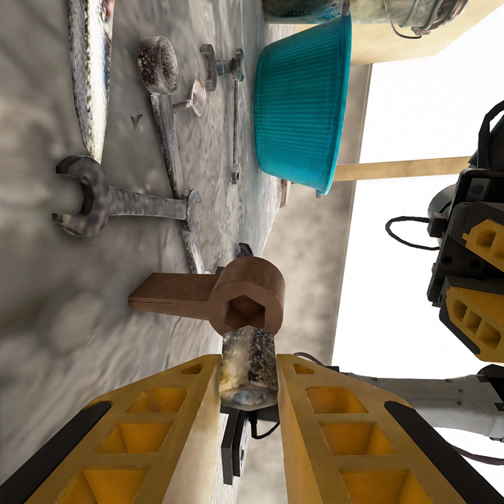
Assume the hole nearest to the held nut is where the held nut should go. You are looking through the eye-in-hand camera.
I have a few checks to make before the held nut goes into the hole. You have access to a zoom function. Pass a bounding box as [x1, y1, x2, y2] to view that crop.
[180, 230, 380, 430]
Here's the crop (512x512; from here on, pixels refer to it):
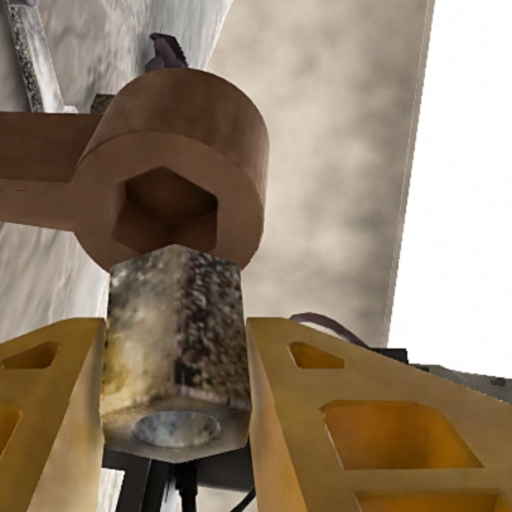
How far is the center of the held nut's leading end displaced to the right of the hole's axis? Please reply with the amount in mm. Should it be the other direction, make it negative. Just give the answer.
4
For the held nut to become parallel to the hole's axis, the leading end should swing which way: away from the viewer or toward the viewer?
away
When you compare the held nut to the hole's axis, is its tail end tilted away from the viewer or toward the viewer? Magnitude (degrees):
away, 13 degrees
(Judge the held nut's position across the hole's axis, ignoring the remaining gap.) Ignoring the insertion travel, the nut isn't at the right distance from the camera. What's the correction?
Move it farther from the camera.
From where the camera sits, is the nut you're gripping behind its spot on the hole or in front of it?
In front
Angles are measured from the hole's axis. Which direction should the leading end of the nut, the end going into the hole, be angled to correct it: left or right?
right
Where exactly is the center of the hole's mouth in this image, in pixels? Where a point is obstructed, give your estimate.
[162, 217]
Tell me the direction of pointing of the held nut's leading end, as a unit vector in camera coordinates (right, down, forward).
[-0.01, -0.63, 0.77]
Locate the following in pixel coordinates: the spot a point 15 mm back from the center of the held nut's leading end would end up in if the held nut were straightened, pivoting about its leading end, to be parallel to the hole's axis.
[154, 376]
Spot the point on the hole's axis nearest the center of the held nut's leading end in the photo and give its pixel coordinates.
[137, 305]
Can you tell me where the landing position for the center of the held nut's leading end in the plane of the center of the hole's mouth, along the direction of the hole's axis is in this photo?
[195, 200]
